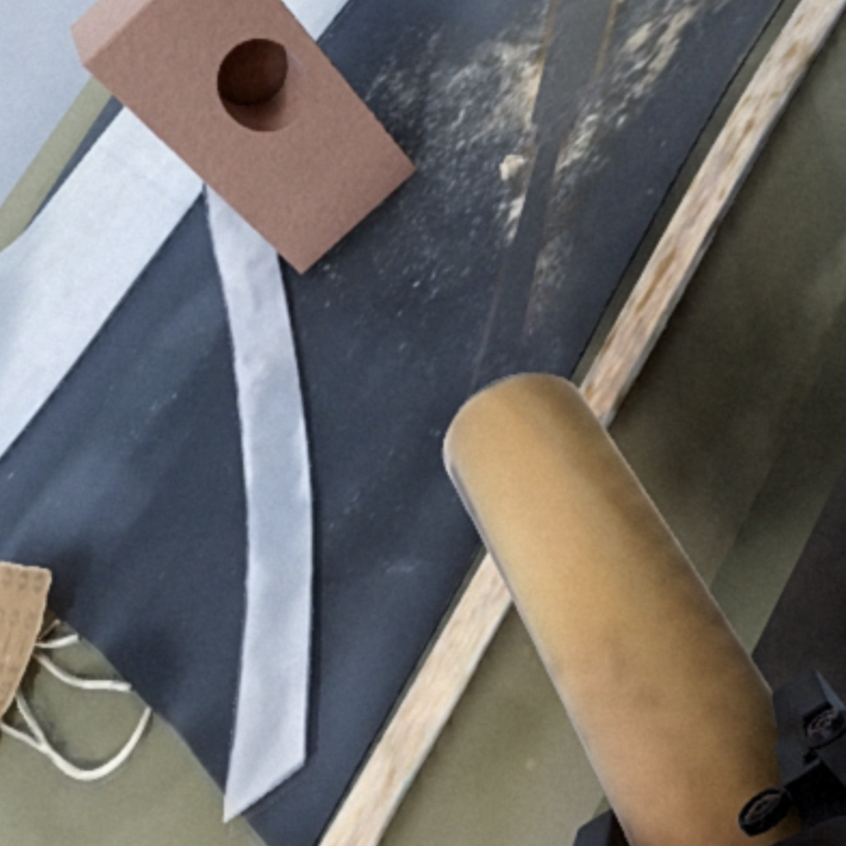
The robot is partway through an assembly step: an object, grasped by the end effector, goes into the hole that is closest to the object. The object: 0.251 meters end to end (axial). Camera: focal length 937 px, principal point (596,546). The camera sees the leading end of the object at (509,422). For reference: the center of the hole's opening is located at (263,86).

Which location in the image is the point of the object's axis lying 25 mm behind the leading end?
(555,505)

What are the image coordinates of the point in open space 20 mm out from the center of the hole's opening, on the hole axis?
(275,103)

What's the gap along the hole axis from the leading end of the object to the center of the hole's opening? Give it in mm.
236 mm

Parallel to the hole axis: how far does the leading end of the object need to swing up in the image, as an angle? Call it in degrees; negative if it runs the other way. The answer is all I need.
-8

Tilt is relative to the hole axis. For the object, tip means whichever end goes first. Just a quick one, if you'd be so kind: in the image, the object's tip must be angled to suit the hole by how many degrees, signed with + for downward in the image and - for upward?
+8°

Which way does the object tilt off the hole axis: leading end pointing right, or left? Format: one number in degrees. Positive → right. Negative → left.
2

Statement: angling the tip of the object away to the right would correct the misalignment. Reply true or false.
false

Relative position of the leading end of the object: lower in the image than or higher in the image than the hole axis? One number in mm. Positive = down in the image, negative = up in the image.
0
